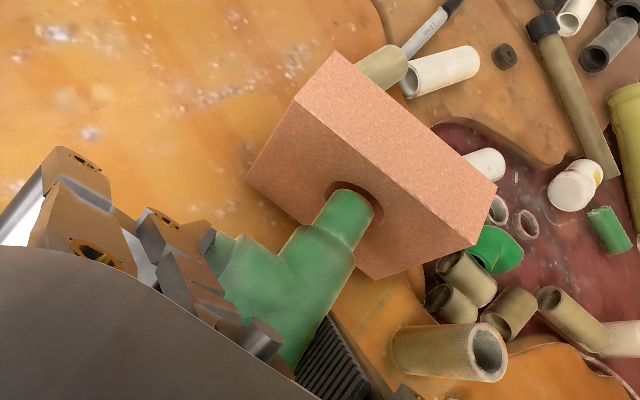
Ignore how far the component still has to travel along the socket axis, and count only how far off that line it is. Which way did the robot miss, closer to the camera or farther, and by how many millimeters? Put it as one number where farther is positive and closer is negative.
-5.2 mm
